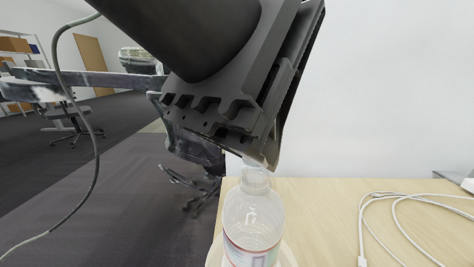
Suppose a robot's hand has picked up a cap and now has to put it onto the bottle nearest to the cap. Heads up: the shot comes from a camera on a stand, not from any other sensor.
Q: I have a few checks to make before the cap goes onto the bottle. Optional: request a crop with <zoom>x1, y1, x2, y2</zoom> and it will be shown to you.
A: <zoom>200, 120, 300, 220</zoom>
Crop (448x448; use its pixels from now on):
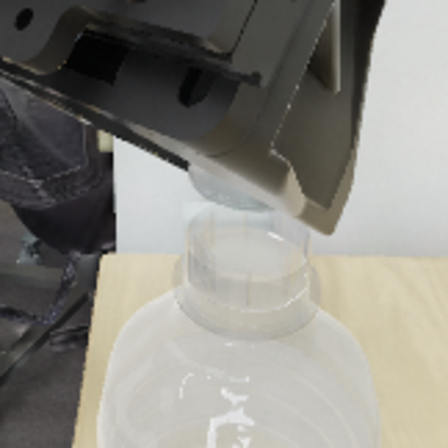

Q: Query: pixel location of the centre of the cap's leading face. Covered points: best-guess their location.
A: [256, 174]

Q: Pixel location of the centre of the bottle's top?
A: [249, 235]

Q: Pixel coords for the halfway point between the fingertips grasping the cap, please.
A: [278, 182]

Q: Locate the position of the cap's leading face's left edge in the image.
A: [189, 171]

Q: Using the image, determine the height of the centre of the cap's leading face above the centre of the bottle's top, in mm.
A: 6.5 mm

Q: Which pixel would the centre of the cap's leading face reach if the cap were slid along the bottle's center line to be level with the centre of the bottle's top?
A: [255, 200]

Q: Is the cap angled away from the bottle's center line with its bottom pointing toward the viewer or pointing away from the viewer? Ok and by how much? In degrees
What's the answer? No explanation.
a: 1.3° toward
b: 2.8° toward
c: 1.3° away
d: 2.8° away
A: b

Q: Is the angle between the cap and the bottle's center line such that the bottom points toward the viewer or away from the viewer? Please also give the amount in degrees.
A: toward, 2.8°

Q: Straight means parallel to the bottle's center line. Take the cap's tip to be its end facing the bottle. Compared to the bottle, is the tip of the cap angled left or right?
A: Right.

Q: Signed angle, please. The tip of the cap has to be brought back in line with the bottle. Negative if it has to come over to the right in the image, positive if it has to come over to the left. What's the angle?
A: 2.8°

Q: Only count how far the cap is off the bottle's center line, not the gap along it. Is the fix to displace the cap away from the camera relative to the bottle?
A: No

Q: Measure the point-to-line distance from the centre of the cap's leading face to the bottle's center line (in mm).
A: 12.2 mm
